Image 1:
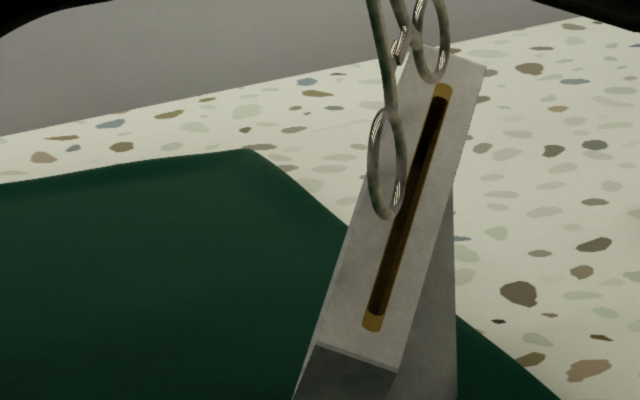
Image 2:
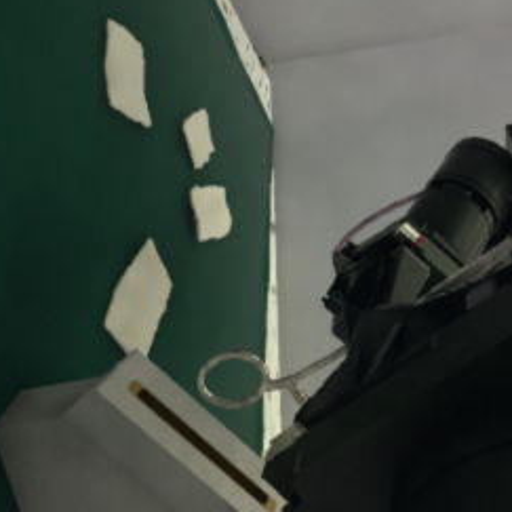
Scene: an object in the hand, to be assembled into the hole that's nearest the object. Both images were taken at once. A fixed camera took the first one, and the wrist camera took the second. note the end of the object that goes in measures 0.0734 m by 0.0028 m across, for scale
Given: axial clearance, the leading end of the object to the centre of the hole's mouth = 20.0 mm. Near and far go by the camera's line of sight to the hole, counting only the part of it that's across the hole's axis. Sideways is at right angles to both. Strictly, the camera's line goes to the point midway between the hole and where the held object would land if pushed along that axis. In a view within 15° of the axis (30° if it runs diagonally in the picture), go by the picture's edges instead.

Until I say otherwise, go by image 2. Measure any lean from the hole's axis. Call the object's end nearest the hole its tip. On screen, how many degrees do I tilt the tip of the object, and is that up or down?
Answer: 10°, up
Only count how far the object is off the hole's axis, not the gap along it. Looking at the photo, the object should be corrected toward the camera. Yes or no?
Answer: Yes
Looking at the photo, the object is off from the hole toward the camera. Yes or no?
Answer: No
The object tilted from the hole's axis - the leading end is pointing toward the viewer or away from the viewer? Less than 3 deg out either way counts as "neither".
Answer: toward
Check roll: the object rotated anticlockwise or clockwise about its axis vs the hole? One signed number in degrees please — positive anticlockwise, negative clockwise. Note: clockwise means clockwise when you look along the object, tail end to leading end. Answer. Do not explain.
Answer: 0
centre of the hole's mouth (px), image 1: (409, 200)
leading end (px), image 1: (420, 136)
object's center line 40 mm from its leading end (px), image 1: (389, 20)
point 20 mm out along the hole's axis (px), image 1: (427, 160)
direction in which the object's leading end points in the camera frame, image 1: [0.23, 0.69, 0.69]
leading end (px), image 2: (245, 438)
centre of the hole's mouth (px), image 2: (205, 448)
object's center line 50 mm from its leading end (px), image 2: (340, 369)
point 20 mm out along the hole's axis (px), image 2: (229, 436)
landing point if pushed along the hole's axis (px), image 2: (221, 450)
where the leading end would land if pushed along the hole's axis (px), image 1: (403, 177)
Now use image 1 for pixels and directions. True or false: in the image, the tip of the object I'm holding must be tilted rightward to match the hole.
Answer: False
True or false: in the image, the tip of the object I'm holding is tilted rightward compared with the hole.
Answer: True
